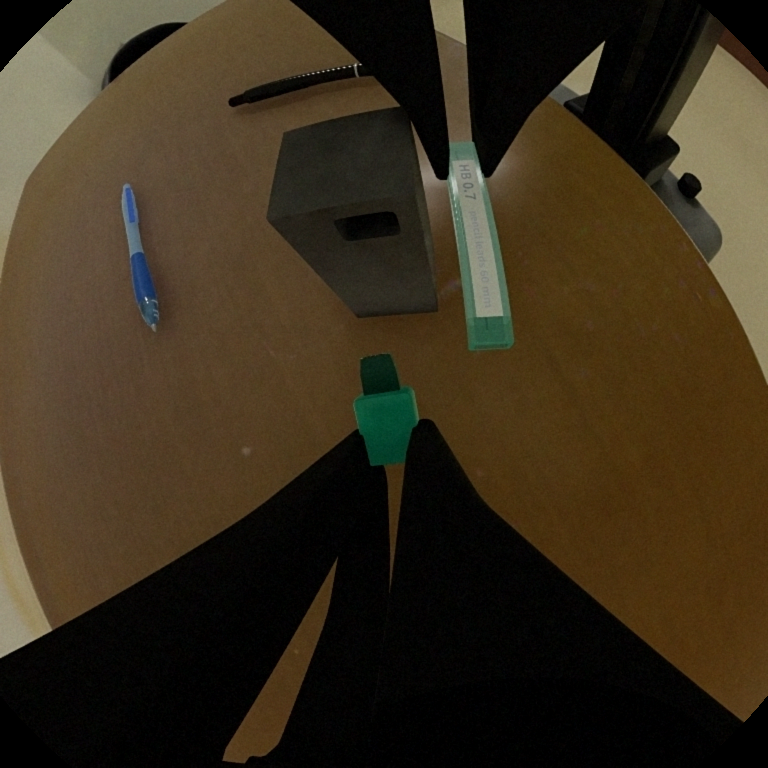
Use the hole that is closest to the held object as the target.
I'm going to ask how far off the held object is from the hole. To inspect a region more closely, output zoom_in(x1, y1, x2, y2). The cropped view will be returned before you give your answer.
zoom_in(180, 110, 630, 560)
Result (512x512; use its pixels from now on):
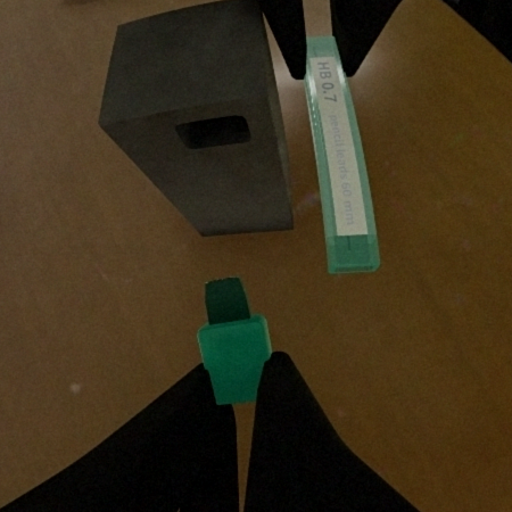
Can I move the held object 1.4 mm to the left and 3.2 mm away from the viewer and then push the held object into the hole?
Not yet. Tilt the held object's tail end 11° to the left and 16° toward the viewer, pivoting on its leading end. Then make that move, and slide it straight in.
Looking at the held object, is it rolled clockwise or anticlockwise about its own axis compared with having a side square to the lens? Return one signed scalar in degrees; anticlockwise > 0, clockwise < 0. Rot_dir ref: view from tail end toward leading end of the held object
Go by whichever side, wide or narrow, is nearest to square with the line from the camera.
12
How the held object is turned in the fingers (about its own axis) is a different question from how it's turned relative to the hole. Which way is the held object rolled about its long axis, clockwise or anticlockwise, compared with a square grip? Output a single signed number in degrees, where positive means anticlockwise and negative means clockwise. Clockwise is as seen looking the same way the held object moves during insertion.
2
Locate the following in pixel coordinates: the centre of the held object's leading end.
x=222, y=279
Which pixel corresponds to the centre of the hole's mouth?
x=214, y=133
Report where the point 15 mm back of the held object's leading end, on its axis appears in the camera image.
x=241, y=371
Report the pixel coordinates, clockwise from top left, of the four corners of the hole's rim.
x=172, y=125, x=244, y=114, x=253, y=141, x=187, y=150
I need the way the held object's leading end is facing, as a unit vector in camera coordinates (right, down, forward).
[-0.19, -0.97, -0.15]
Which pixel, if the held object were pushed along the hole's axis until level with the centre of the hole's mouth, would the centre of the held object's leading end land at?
x=221, y=123
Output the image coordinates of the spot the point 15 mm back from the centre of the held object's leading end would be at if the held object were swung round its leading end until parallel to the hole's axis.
x=223, y=378
